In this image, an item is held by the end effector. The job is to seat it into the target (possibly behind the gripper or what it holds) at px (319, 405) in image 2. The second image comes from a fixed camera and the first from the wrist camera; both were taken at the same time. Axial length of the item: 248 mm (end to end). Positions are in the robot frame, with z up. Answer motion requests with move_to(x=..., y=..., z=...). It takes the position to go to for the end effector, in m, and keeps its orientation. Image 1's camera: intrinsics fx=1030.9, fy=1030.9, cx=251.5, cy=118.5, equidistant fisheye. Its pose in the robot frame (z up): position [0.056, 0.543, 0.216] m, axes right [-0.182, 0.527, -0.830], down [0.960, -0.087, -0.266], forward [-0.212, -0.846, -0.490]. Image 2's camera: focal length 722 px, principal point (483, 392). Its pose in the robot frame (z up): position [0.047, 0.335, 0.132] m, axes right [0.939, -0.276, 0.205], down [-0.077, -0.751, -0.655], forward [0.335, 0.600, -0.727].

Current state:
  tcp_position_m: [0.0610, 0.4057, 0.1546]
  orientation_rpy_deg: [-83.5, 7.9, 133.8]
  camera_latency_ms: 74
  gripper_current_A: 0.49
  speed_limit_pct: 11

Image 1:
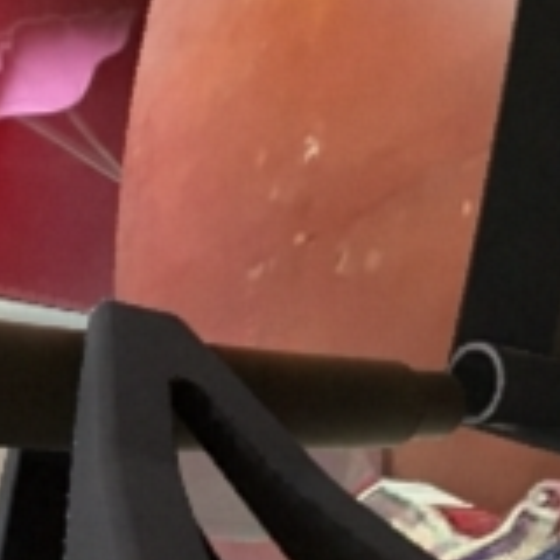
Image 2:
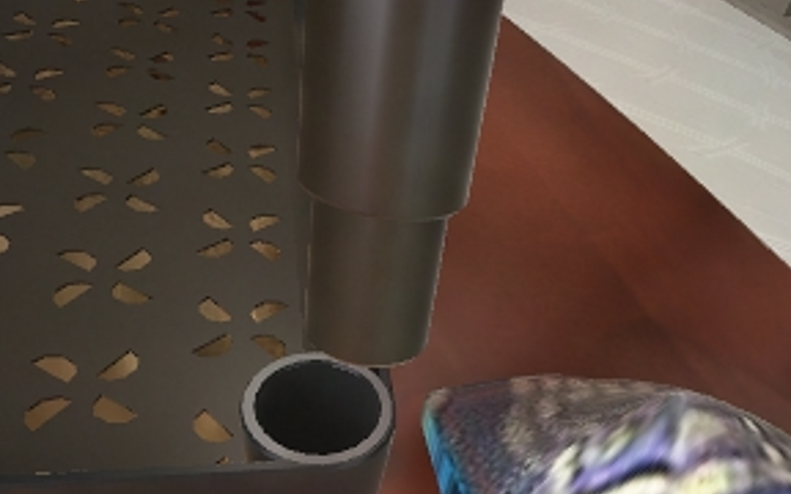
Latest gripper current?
0.49 A
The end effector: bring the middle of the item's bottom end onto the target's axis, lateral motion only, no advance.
move_to(x=0.0560, y=0.4043, z=0.1546)
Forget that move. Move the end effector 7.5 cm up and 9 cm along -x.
move_to(x=-0.0290, y=0.4057, z=0.2296)
